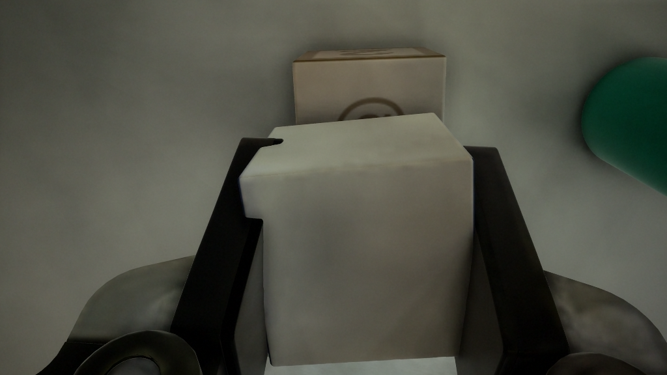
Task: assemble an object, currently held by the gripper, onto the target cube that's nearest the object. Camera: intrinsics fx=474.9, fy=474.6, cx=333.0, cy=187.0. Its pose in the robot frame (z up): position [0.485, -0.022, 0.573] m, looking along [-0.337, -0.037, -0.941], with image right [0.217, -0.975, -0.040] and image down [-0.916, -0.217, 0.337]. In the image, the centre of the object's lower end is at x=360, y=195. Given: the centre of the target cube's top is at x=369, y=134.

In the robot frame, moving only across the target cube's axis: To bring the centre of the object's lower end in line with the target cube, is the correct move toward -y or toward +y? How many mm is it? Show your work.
Move to the right ≈ 2.9 mm, along [0.31, -0.95, 0.00]
Move further from the camera ≈ -10.0 mm, along [-0.95, -0.31, 0.00]
y: 2.9 × -0.95 + -10.0 × -0.31 = 0.3 mm
Answer: +y, 0.3 mm

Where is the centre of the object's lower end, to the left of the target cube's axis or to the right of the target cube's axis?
Left

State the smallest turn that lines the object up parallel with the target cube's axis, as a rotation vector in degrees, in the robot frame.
[0, 0, 0]

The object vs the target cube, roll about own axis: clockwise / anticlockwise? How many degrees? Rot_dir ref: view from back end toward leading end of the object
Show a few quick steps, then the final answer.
Across its leading end, its midline runs from x=283, y=201 to x=437, y=188
Matched to the target cube, that would run from x=283, y=196 to x=437, y=193
So it's rolled about 4° anticlockwise
Answer: Anticlockwise, 4 degrees

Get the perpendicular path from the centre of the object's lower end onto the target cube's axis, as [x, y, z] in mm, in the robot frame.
[10.4, 0.4, 0.0]

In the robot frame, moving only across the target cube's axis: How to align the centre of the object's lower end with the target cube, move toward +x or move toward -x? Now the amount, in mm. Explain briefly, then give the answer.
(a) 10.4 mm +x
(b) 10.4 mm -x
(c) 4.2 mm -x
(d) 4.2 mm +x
Move to the right ≈ 2.9 mm, along [0.31, -0.95, 0.00]
Move further from the camera ≈ -10.0 mm, along [-0.95, -0.31, 0.00]
x: 2.9 × 0.31 + -10.0 × -0.95 = 10.4 mm
Answer: a

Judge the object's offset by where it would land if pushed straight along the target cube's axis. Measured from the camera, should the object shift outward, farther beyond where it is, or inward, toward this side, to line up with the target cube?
Inward

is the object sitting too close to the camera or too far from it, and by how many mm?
too far from the camera, 10.0 mm

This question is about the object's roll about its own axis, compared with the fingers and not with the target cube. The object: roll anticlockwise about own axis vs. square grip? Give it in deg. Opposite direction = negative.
7

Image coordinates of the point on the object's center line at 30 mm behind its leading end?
x=363, y=272

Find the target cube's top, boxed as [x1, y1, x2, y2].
[290, 54, 448, 204]

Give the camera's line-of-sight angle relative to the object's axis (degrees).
21 degrees

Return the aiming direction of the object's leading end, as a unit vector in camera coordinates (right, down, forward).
[0.04, -0.33, 0.94]

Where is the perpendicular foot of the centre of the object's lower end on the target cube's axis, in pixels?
x=371, y=144

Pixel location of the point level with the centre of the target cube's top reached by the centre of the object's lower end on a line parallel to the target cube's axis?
x=359, y=181

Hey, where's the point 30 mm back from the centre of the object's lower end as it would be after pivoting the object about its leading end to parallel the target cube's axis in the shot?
x=362, y=273
